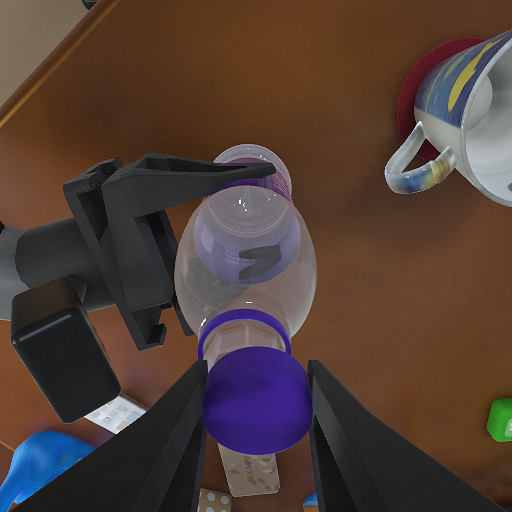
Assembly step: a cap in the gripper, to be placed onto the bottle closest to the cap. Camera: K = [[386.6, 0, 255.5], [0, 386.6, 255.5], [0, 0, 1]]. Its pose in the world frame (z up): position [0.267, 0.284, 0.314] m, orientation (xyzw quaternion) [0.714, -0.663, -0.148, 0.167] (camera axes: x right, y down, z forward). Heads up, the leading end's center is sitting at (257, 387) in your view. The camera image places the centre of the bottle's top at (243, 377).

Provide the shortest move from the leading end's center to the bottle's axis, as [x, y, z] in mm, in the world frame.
[2.5, 4.1, 0.0]
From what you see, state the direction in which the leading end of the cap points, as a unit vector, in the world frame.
[-0.01, -0.01, -1.00]
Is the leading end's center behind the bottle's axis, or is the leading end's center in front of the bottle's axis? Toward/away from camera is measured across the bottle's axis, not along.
Behind
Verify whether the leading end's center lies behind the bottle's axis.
Yes
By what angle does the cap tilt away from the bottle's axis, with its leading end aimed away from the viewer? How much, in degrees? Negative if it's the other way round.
1
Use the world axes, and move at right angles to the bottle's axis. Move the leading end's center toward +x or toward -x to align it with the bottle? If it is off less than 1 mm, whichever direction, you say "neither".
+x
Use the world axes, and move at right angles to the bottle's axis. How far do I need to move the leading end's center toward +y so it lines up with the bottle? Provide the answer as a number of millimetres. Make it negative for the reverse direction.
4.1
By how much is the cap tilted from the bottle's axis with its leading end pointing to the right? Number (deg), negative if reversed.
1
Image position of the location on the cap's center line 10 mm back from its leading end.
(257, 414)
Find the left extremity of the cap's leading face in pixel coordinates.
(206, 386)
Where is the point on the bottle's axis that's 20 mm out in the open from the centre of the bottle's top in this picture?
(242, 437)
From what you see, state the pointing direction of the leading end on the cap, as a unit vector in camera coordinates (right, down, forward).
[0.00, -0.42, 0.91]
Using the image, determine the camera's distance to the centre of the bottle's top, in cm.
11.6 cm
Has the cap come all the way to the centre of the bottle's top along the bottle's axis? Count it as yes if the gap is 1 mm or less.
Yes
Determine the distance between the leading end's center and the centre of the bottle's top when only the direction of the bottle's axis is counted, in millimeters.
0.9 mm
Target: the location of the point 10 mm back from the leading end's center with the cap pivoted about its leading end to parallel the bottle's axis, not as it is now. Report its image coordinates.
(258, 415)
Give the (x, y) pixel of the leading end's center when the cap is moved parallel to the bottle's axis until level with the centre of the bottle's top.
(257, 384)
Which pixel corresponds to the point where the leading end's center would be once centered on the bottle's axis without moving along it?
(243, 379)
